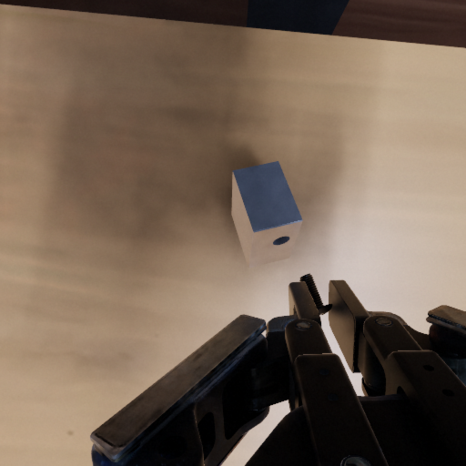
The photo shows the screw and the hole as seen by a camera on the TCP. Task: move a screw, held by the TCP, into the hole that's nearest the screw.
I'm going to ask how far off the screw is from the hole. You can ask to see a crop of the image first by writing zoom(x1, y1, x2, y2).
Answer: zoom(210, 190, 350, 330)
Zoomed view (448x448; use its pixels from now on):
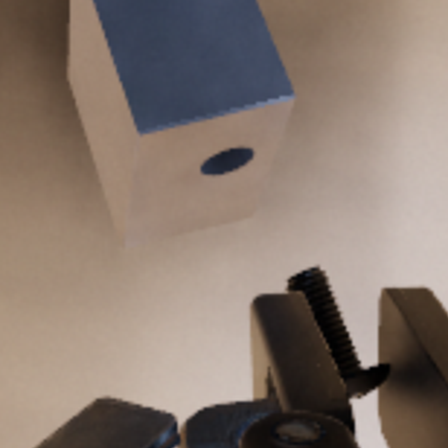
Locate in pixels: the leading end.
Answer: (302, 272)
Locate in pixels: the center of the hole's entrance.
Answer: (227, 161)
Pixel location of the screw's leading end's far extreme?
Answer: (303, 275)
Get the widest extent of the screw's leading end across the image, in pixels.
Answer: 44
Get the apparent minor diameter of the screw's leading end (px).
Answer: 7
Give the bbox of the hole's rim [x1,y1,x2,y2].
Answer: [200, 147, 254, 175]
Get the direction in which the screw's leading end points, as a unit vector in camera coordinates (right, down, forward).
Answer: [-0.30, -0.90, 0.31]
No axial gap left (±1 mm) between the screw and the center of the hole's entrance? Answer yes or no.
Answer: no
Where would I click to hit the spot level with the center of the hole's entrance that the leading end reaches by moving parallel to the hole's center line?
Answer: (253, 145)
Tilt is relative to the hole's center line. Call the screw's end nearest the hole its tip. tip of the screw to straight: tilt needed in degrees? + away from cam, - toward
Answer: +9°
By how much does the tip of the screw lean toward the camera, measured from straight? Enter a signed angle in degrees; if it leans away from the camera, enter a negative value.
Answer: 9°
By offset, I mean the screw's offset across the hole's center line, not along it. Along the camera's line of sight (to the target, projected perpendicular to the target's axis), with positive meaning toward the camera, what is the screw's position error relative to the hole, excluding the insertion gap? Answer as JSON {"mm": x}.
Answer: {"mm": 2.2}
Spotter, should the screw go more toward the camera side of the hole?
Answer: No
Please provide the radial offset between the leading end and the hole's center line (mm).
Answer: 5.0
